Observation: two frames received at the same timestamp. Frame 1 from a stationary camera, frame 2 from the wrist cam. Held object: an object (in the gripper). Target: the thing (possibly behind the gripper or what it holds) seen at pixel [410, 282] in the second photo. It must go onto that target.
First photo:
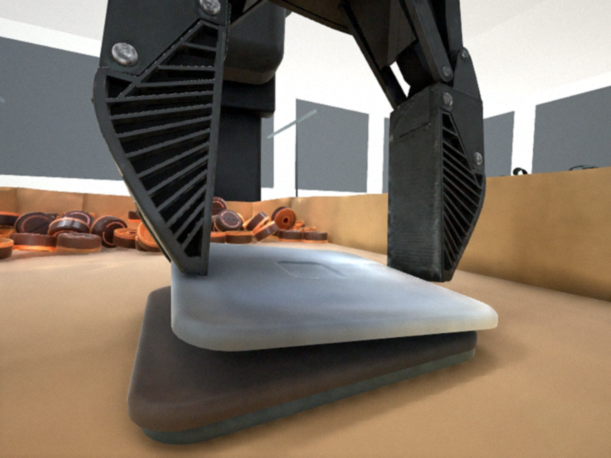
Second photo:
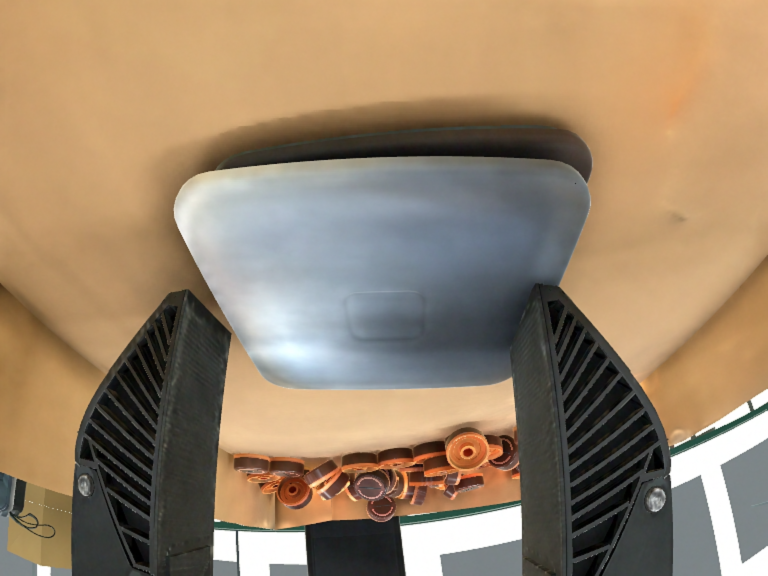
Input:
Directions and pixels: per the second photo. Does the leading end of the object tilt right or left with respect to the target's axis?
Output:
right
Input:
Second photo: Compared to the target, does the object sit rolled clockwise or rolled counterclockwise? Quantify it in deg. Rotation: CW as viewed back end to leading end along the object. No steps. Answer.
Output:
0 deg
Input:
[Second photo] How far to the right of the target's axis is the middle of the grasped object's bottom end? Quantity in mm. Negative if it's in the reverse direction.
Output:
-6.3
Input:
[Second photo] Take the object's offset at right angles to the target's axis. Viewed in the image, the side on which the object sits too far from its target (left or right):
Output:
Left
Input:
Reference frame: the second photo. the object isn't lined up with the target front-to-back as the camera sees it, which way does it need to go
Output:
back, away from the camera
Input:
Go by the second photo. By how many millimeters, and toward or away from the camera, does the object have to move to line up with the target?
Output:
1.0 mm away from the camera.
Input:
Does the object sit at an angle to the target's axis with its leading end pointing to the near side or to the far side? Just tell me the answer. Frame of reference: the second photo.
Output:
far side
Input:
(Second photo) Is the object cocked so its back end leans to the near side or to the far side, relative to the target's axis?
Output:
near side
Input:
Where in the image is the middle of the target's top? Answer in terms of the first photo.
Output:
(287, 302)
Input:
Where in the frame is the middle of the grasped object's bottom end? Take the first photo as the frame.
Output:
(308, 279)
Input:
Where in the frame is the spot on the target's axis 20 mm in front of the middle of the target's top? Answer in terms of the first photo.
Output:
(287, 233)
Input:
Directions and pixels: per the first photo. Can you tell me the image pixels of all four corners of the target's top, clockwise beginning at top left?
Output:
(150, 283), (334, 269), (497, 330), (117, 420)
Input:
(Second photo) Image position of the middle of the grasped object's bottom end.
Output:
(385, 306)
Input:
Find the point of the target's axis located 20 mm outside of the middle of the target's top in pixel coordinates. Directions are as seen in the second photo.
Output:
(423, 360)
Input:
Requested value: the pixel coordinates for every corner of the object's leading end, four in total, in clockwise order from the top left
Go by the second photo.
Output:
(162, 178), (600, 163), (511, 376), (269, 381)
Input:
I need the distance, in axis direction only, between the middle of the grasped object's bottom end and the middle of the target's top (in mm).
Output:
6.3
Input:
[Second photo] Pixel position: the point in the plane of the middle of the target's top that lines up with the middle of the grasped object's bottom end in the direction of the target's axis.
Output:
(382, 283)
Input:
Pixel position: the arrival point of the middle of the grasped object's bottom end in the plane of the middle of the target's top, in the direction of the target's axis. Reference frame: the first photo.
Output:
(307, 300)
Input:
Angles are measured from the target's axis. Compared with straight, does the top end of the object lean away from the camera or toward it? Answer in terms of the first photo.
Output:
toward
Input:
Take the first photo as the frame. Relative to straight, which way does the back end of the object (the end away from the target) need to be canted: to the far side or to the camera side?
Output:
Far side
